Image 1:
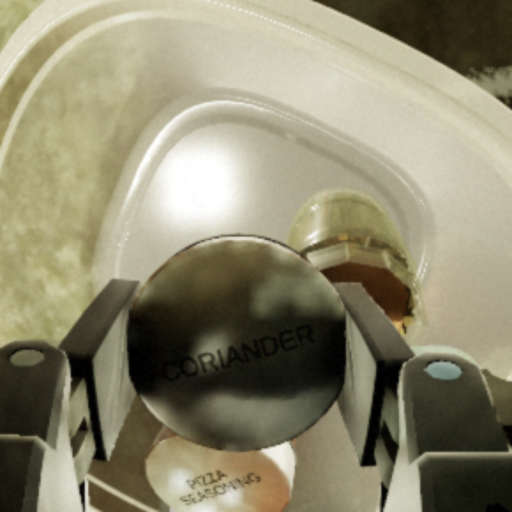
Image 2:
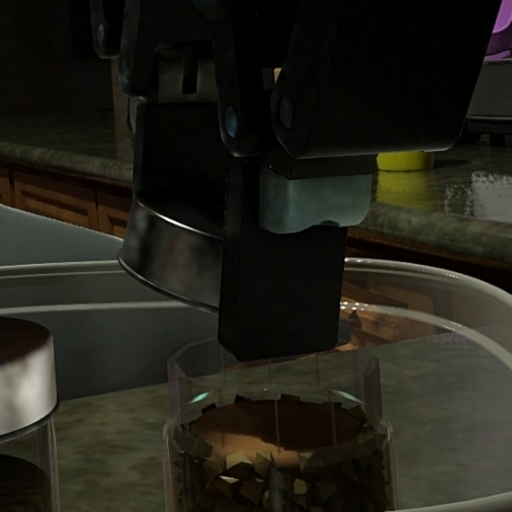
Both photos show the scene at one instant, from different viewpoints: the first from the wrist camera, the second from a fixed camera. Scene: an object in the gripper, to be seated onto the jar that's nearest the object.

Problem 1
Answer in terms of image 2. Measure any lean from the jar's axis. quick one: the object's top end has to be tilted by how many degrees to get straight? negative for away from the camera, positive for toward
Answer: -4.1°
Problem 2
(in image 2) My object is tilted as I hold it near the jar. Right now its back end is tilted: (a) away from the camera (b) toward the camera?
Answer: b
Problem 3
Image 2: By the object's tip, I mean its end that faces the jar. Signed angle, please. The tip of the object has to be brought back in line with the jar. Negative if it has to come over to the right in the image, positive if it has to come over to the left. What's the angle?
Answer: -16.9°
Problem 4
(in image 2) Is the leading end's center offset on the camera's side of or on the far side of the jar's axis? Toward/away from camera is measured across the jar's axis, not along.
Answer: Far side
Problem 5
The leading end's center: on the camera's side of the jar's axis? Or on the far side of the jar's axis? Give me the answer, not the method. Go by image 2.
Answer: Far side
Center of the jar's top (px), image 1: (349, 332)
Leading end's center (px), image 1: (238, 335)
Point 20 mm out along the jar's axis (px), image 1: (351, 379)
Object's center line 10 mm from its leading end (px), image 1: (238, 347)
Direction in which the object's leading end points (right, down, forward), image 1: [-0.02, 0.13, 0.99]
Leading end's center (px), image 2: (222, 284)
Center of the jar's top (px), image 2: (270, 357)
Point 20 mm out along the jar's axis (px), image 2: (263, 248)
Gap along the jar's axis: 9 mm
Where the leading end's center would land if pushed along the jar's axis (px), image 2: (225, 326)
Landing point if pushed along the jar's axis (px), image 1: (245, 317)
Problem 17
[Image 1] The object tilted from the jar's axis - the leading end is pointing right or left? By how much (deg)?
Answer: Left, 9.2 degrees
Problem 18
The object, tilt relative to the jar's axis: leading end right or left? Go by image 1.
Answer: Left
